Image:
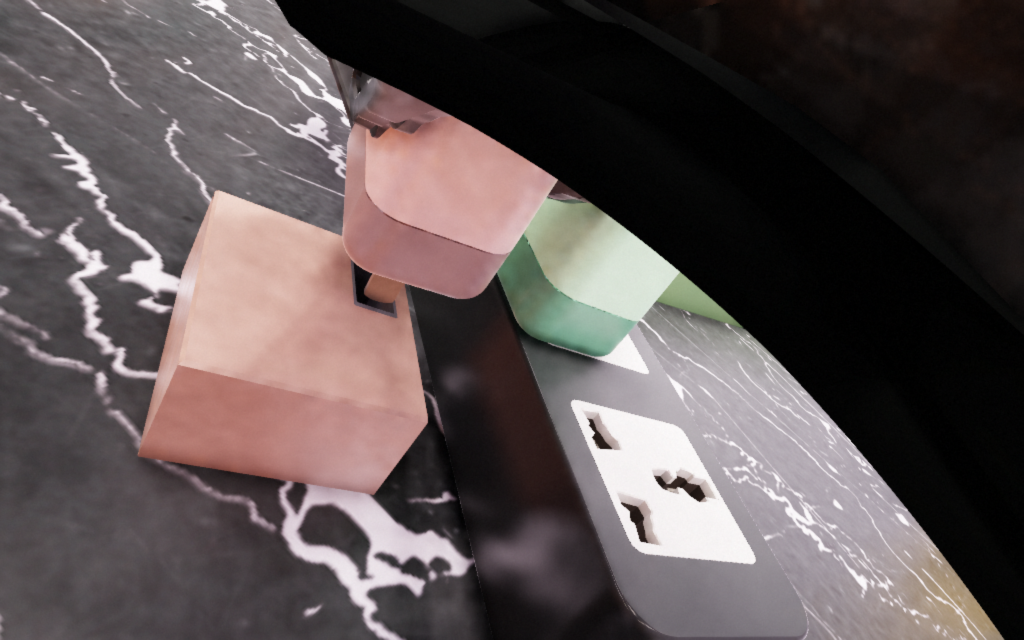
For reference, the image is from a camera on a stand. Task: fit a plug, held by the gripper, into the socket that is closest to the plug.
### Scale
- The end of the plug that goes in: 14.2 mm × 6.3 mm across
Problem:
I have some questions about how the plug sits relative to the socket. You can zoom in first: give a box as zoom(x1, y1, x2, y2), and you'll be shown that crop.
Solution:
zoom(250, 50, 580, 380)
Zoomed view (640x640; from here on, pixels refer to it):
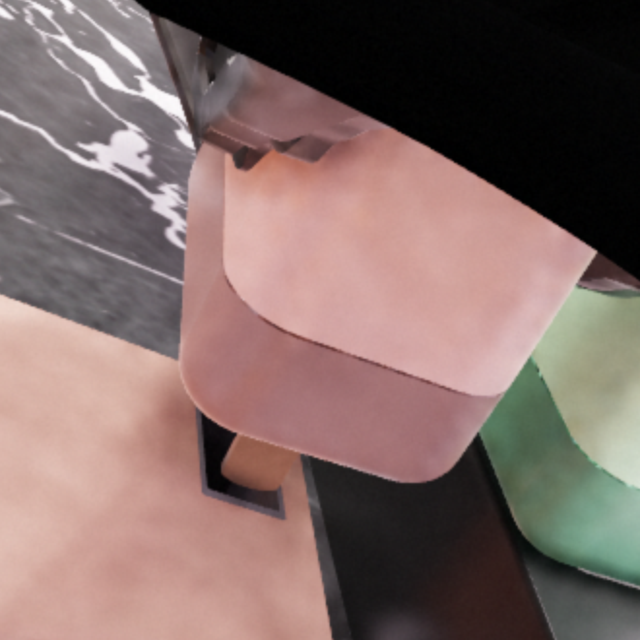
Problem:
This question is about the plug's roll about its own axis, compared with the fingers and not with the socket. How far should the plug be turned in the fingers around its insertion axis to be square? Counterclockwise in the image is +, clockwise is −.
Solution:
3°
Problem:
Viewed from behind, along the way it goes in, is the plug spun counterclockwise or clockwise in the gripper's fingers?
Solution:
clockwise
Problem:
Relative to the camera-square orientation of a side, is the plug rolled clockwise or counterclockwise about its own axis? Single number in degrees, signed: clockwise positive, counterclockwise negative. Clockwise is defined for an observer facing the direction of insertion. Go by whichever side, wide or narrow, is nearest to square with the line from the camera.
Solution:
-18
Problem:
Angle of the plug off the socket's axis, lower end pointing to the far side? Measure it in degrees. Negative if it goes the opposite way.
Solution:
7
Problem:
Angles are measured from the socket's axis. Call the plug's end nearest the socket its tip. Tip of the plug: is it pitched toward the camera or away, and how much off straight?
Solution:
Away, 7°
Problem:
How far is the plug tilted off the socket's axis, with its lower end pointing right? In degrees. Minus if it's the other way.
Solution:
2
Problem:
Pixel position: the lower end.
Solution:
[246, 442]
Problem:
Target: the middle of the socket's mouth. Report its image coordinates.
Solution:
[238, 453]
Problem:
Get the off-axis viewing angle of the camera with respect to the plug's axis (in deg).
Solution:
52 deg
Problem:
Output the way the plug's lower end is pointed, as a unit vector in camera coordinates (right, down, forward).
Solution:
[-0.50, 0.65, 0.57]
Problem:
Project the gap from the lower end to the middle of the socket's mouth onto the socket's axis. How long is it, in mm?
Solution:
2 mm
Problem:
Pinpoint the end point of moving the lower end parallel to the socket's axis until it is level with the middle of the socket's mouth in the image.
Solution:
[239, 453]
